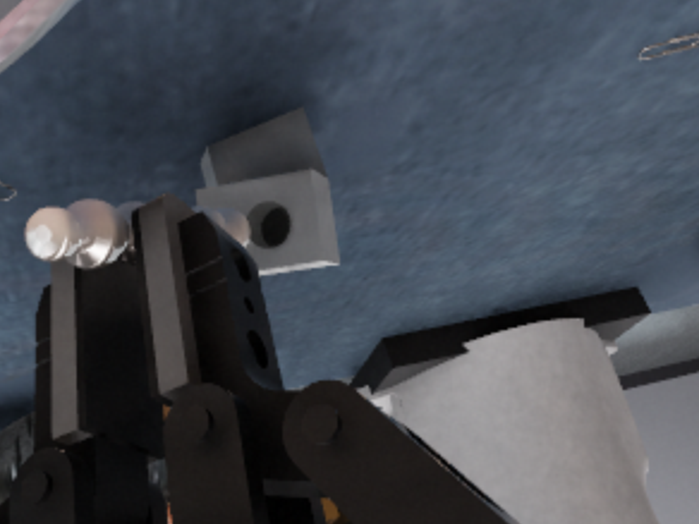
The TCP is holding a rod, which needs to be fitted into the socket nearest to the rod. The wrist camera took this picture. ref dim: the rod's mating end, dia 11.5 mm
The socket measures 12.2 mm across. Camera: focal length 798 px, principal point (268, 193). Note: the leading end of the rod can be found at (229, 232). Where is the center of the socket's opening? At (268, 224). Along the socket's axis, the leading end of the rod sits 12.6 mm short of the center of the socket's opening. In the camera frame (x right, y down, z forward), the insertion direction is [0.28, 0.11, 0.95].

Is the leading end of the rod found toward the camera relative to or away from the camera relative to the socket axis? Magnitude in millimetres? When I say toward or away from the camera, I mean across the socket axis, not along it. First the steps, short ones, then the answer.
Leading end at (229, 232), socket at (268, 224)
Gap along the axis ≈ 12.6 mm
Pushed straight in, it lands at (245, 235)
Its miss has a component of 19.8 px away from the camera
Scale that way ≈ 3.66 px/mm
Offset = 19.8 / 3.66 = 5.4 mm
=> away, 5.4 mm

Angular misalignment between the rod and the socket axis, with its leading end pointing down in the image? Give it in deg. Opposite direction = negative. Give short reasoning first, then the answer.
Leading end at (229, 232)
50 mm back along its center line: (135, 232)
If it were straight, that would be at (140, 213)
The difference has a component of 20.0 px down in the image
At about 5.37 px/mm, that's 20.0 / 5.37 = 3.7 mm
Its rear end leans asin(3.7 / 50) = 4° that way, so its leading end points up in the image
=> -4

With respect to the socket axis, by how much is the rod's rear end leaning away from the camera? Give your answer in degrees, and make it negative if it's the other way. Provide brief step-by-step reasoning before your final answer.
Leading end at (229, 232)
50 mm back along its center line: (135, 232)
If it were straight, that would be at (140, 213)
The difference has a component of 0.7 px away from the camera
At about 4.87 px/mm, that's 0.7 / 4.87 = 0.1 mm
Its rear end leans asin(0.1 / 50) = 0° that way
=> 0

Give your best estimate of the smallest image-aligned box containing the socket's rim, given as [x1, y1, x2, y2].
[245, 201, 290, 248]

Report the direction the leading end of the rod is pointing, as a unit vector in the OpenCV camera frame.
[0.30, 0.04, 0.95]

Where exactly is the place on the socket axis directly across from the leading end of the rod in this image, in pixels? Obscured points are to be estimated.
(253, 220)
